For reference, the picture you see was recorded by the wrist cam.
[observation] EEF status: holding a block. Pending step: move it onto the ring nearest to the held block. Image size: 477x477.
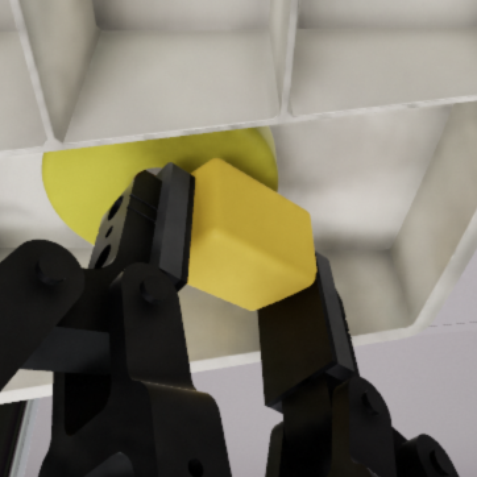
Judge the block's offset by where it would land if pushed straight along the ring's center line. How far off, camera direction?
1.6 mm too close to the camera.
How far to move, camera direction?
1.6 mm away from the camera.
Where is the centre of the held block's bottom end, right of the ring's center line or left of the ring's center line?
right
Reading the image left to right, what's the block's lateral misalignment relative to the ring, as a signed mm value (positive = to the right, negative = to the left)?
+20.5 mm
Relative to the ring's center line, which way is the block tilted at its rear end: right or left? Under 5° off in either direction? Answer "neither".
neither
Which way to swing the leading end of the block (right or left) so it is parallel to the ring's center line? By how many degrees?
1° right
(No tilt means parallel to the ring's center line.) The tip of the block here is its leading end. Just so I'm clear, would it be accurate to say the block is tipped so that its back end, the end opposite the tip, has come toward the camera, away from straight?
No
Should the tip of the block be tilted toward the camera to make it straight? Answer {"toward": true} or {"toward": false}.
{"toward": false}
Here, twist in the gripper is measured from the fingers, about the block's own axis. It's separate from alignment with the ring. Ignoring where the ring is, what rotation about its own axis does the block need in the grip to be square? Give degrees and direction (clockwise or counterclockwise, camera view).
6° counterclockwise
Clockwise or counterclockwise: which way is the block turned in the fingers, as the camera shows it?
clockwise
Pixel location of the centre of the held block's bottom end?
(234, 202)
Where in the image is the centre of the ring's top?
(159, 193)
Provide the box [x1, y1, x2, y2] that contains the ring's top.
[41, 96, 276, 266]
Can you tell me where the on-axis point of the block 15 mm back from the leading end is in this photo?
(235, 251)
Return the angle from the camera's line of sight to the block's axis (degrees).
55
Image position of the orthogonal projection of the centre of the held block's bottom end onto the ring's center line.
(158, 203)
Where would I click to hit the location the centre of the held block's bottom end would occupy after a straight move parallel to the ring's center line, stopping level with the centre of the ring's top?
(234, 192)
